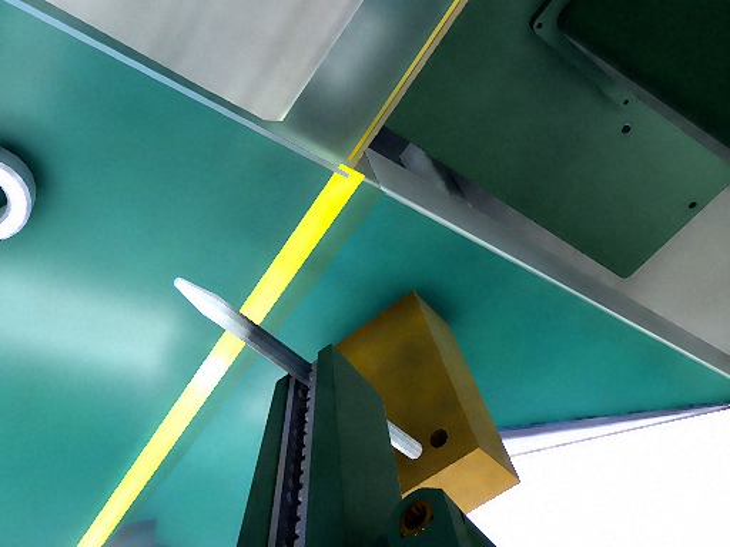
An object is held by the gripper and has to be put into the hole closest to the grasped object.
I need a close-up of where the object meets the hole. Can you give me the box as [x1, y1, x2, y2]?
[350, 360, 500, 510]
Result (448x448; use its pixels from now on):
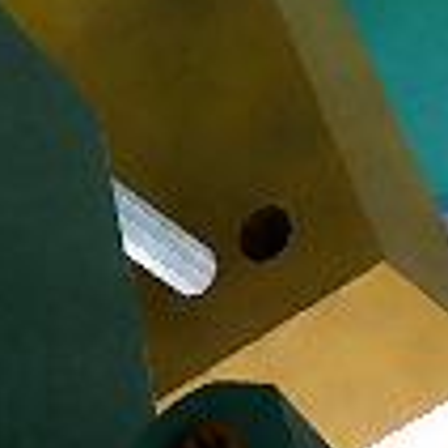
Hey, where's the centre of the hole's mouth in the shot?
(264, 233)
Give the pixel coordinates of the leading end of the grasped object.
(199, 274)
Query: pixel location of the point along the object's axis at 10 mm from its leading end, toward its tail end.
(149, 238)
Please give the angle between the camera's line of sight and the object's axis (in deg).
39.1
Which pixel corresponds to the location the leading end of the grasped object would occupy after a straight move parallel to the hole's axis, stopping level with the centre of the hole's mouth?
(203, 277)
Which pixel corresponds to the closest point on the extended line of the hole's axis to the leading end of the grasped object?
(260, 230)
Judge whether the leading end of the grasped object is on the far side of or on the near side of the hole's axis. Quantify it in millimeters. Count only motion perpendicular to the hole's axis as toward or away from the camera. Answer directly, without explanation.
3.6 mm to the far side
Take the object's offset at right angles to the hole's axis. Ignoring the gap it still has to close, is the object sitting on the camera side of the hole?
No
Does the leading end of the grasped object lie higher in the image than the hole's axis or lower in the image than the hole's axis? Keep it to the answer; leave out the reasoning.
Lower
